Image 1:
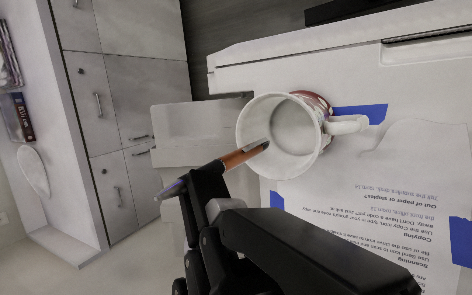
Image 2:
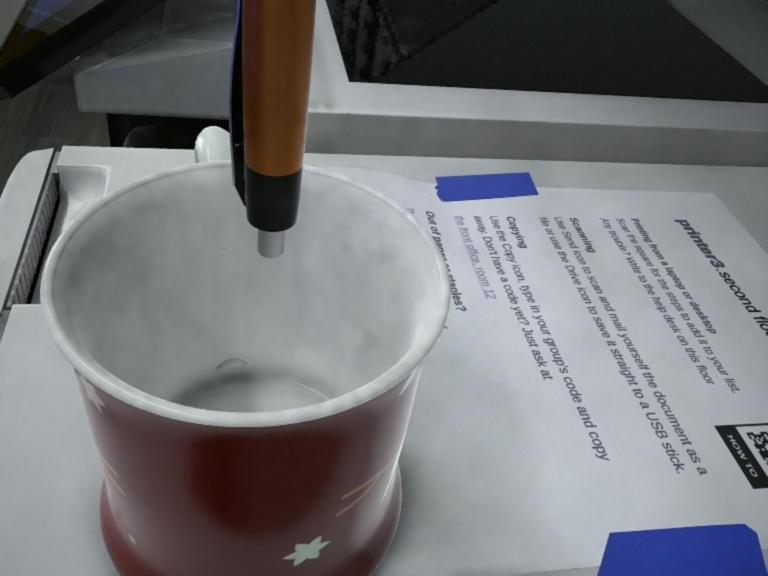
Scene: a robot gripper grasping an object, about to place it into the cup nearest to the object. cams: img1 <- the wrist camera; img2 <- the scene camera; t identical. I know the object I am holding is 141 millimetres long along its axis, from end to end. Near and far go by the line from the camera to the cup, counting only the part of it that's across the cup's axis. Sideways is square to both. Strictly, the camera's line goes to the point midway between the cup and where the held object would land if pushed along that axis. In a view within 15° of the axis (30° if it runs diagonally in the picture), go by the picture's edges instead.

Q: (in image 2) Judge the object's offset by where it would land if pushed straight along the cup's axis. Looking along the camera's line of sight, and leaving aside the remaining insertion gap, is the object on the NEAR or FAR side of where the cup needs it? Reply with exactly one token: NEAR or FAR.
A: NEAR

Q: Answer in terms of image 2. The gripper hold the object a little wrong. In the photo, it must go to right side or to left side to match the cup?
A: Left side
